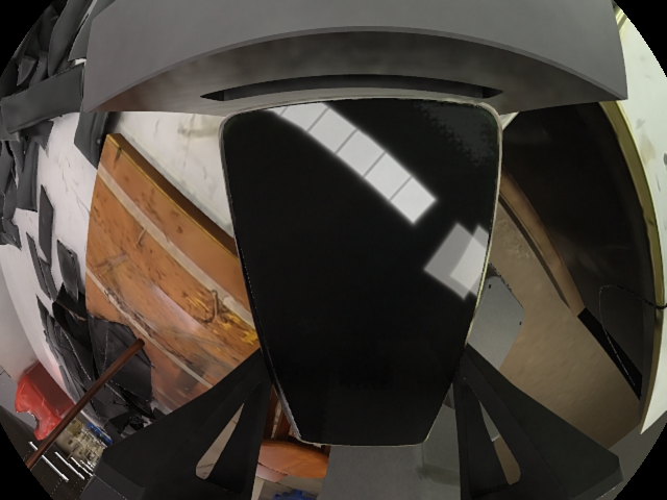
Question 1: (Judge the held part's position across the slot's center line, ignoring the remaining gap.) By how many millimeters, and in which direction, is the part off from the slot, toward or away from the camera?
2.5 mm away from the camera
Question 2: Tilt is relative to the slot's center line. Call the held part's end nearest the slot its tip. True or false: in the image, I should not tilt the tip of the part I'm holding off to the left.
True
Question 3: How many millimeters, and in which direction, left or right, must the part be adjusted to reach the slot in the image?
2.7 mm, left
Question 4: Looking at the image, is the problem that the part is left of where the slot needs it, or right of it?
It's right of it.
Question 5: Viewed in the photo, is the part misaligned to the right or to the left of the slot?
Right
